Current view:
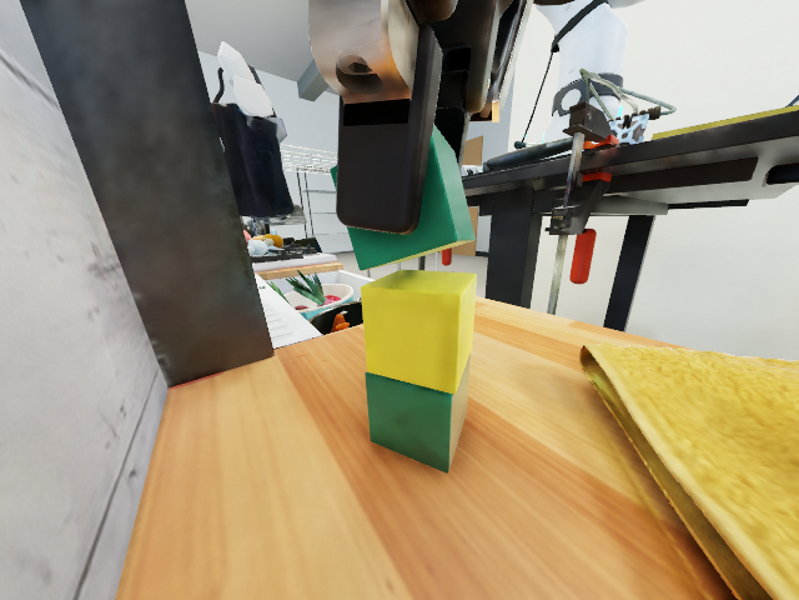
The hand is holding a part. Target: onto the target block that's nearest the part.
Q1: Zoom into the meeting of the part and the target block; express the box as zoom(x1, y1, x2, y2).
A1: zoom(330, 190, 520, 380)
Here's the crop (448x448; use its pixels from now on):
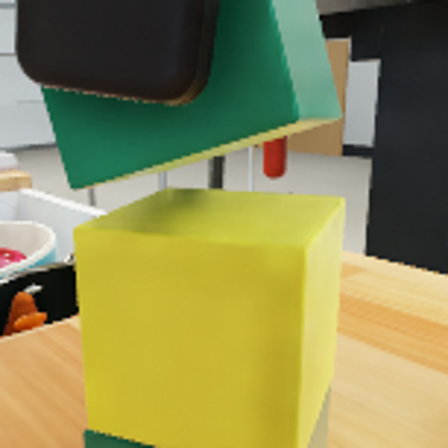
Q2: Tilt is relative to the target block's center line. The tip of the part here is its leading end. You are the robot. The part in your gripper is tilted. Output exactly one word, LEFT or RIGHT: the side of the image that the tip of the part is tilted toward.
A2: RIGHT
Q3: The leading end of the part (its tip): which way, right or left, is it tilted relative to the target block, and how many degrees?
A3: Right, 15°
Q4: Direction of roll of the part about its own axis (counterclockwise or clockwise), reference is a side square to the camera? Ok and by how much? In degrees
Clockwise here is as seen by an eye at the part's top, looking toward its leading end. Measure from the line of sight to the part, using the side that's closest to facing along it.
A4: Clockwise, 20 deg
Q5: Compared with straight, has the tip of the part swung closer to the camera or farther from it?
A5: closer
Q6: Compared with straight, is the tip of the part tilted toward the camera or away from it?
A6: The tip is tilted 9° toward the camera.
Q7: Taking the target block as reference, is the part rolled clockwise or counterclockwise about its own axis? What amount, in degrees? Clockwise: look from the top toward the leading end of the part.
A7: 0 deg
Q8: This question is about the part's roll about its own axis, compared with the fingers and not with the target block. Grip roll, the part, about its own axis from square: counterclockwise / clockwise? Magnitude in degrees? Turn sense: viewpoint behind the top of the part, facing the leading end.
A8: 0 deg
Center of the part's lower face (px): [216, 152]
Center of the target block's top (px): [220, 209]
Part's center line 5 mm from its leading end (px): [207, 115]
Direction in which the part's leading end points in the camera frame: [0.27, 0.96, 0.12]
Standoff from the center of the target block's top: 8 mm
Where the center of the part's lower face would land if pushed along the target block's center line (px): [216, 208]
